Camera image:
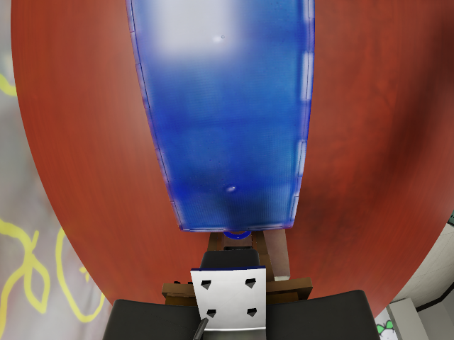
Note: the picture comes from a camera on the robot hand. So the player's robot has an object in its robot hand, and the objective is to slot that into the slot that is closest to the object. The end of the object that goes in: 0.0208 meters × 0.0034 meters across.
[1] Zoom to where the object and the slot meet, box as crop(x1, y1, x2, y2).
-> crop(200, 170, 310, 280)
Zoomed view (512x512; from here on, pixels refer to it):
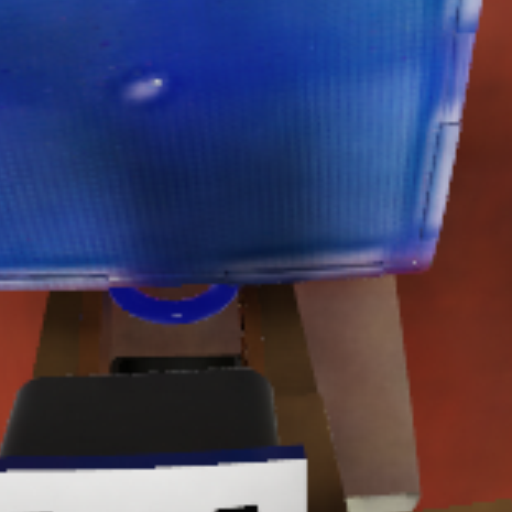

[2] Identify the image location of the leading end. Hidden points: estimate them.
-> (175, 319)

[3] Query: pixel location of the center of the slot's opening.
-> (180, 368)

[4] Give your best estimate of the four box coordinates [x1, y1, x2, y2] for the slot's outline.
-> [118, 355, 241, 379]

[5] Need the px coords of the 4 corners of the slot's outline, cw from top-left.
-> (119, 358), (241, 355), (241, 377), (118, 379)

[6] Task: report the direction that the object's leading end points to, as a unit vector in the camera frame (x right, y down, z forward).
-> [0.07, 0.81, 0.58]

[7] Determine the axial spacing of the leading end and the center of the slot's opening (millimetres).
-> 16.0 mm

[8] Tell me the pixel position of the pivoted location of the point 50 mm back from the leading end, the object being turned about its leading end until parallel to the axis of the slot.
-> (161, 139)

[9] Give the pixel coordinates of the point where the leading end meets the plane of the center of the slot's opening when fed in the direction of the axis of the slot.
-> (179, 359)

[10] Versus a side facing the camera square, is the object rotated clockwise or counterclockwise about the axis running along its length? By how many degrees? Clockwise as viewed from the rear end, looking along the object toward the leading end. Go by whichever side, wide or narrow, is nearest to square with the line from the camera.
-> clockwise, 2°

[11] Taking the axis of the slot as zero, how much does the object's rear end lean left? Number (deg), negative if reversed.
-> -1

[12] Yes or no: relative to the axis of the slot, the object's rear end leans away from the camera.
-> yes

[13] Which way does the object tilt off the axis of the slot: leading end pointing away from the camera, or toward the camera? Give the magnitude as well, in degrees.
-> toward, 10°

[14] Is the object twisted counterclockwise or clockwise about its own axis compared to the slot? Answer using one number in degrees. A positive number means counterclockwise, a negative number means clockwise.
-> 1

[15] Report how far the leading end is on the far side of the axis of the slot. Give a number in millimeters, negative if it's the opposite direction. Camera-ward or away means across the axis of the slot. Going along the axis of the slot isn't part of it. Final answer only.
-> 1.7

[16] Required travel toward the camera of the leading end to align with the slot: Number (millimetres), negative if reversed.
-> 1.7
